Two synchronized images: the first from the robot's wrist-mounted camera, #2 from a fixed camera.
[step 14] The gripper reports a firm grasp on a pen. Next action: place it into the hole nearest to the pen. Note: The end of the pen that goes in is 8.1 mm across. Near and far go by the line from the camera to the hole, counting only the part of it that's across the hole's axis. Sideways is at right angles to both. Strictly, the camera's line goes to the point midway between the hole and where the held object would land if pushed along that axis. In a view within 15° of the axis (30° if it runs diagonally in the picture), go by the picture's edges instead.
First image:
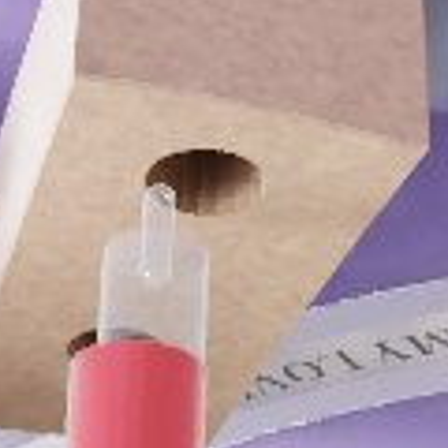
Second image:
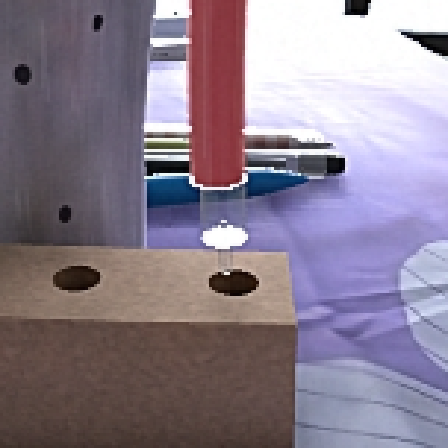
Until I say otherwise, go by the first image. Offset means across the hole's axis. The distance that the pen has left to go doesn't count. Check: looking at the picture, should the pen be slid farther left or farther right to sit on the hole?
Farther right
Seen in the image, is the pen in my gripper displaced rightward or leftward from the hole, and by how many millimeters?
Leftward, 3.5 mm
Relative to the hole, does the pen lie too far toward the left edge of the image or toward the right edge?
It lies too far toward the left edge.
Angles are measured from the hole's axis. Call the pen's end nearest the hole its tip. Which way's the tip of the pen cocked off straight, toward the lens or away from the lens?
Toward
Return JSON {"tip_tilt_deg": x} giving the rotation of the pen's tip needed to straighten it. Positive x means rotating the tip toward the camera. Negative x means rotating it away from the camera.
{"tip_tilt_deg": -3.6}
